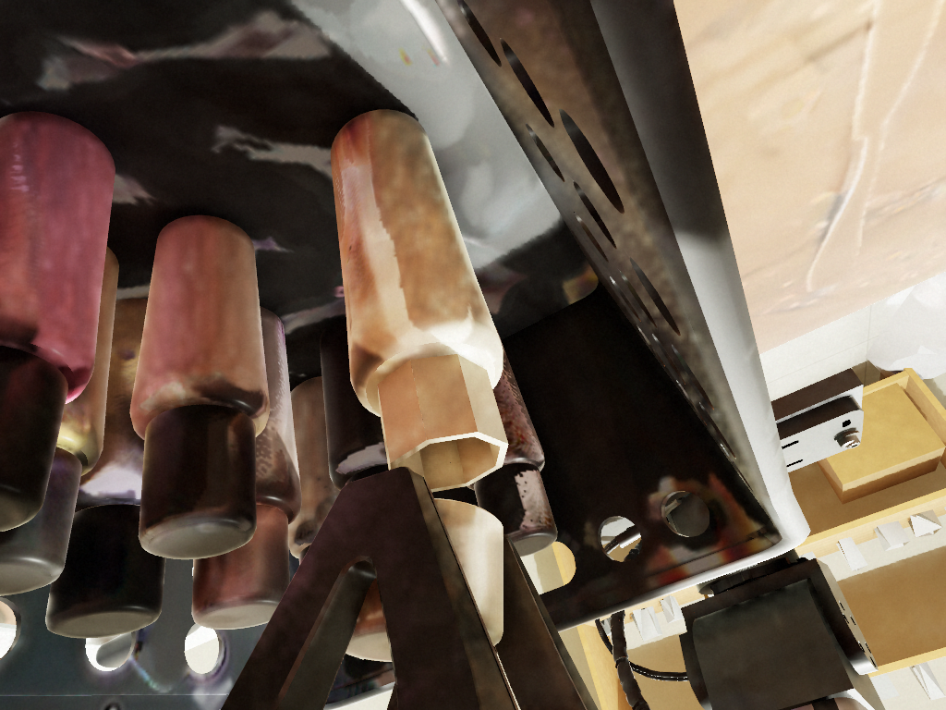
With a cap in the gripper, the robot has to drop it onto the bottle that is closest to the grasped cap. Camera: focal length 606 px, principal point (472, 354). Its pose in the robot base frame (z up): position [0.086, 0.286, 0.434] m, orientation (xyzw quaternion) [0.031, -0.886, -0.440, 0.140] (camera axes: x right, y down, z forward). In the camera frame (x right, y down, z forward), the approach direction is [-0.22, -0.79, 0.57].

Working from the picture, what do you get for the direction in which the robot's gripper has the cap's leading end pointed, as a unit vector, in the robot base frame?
[-0.22, 0.00, -0.98]
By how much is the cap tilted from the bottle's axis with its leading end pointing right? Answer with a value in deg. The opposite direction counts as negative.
12
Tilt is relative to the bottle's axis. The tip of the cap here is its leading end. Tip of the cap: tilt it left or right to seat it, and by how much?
Left by 12°
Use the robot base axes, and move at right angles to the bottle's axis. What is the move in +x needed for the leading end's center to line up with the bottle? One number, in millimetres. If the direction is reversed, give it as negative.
-5
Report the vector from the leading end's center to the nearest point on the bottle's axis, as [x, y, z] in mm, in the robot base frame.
[-4.7, -7.2, 0.0]
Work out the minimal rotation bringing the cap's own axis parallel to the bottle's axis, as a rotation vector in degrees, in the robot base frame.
[0, -13, 0]
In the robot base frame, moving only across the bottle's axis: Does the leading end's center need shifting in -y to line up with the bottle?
yes
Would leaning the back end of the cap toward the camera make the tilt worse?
Yes
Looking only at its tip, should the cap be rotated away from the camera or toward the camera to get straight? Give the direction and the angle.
Toward the camera, 3°
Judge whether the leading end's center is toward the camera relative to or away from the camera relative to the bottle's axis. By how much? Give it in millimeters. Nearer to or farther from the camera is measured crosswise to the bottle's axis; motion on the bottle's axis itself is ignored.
6 mm away
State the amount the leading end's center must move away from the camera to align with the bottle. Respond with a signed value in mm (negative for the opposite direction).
-6
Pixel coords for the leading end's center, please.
(426, 526)
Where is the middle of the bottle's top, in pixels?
(449, 465)
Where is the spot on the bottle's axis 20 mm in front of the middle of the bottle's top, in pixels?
(474, 576)
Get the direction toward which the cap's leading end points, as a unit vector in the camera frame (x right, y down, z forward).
[-0.01, -0.79, 0.62]
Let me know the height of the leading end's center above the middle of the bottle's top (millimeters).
8
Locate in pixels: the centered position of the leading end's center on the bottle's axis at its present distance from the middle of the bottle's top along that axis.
(458, 505)
